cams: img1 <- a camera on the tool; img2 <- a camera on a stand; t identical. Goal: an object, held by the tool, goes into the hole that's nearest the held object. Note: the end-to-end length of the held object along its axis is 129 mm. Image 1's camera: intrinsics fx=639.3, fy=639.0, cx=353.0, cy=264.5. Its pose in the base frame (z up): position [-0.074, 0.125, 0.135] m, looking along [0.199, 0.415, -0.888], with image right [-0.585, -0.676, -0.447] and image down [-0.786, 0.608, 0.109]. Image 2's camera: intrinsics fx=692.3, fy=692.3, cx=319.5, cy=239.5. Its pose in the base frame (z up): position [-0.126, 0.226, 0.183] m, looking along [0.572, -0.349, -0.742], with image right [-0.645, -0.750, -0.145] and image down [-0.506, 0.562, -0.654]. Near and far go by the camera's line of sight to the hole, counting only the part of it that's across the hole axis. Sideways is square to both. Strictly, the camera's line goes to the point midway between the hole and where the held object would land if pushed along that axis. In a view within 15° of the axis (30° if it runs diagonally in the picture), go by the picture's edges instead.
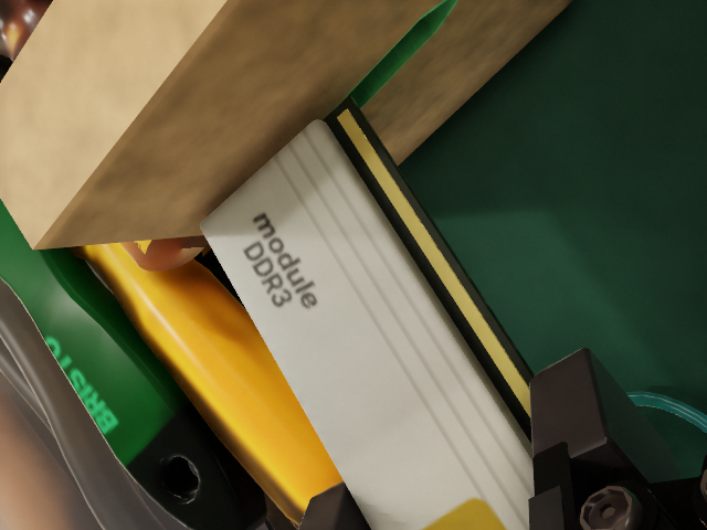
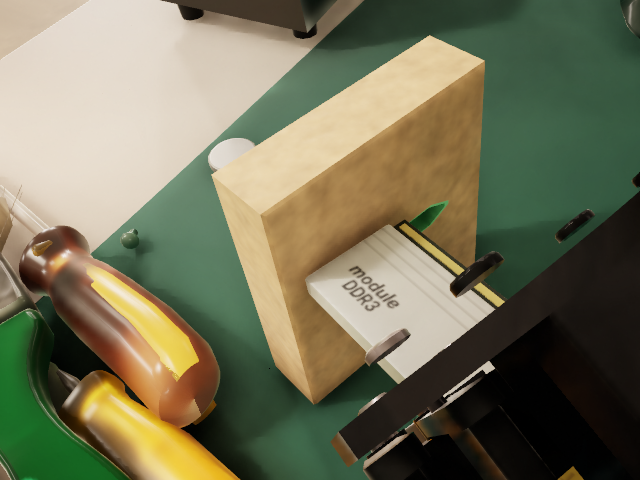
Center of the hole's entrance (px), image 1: (379, 75)
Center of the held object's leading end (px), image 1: (274, 164)
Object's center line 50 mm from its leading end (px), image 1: (460, 469)
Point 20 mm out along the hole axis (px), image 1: (461, 175)
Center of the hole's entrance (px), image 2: (403, 236)
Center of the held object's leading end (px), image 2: (356, 252)
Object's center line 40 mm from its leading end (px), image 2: (474, 356)
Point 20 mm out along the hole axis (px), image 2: (460, 276)
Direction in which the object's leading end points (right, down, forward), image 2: [-0.58, -0.53, 0.62]
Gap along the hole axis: 2.4 mm
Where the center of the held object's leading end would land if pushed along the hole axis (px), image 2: (349, 246)
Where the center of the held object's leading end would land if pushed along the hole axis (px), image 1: (265, 151)
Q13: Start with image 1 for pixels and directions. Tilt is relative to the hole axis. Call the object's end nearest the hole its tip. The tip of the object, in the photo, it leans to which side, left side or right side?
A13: right
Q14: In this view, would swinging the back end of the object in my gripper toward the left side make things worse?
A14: Yes
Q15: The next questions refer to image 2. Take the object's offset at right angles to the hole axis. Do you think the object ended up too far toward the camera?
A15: Yes
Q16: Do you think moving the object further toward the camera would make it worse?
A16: Yes
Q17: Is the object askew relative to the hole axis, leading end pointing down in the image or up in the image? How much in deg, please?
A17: Up, 3°
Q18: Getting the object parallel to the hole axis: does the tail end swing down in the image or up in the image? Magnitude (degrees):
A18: Up, 3°
